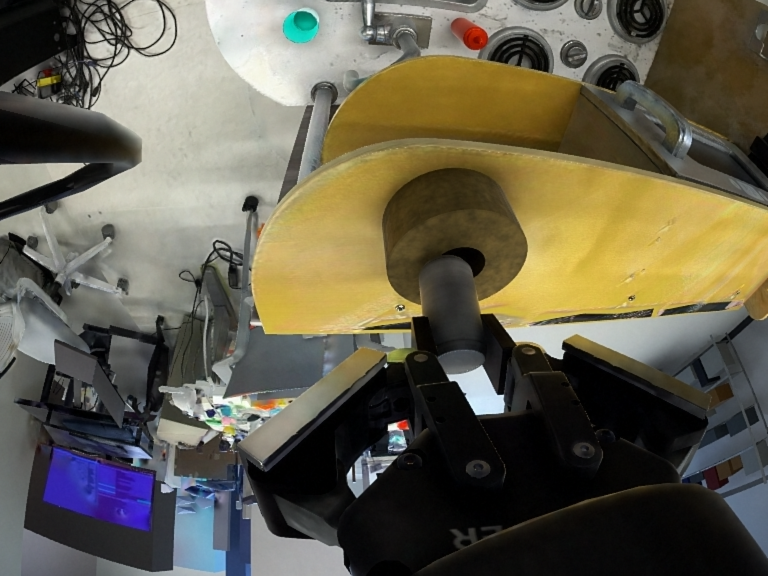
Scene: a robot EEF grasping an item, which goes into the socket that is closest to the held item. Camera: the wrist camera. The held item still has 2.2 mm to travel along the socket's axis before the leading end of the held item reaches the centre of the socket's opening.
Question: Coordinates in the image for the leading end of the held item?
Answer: (444, 270)
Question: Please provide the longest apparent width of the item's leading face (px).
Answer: 47 px
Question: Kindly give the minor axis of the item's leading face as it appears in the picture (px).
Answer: 31 px
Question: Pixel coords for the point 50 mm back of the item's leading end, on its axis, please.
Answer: (457, 355)
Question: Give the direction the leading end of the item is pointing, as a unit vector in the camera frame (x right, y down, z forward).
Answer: [-0.02, -0.77, 0.64]
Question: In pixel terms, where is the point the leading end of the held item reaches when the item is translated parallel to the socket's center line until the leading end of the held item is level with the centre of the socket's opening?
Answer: (443, 267)
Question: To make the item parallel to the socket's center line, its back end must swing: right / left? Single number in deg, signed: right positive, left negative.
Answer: 3
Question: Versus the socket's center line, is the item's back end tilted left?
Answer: yes
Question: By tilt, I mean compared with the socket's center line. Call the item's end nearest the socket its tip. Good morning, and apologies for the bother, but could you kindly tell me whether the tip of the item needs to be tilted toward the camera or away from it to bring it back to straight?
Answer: Toward
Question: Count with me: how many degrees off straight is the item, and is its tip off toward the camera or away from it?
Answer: 2 degrees, away from the camera.
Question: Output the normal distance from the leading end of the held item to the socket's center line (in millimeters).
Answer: 8.4 mm
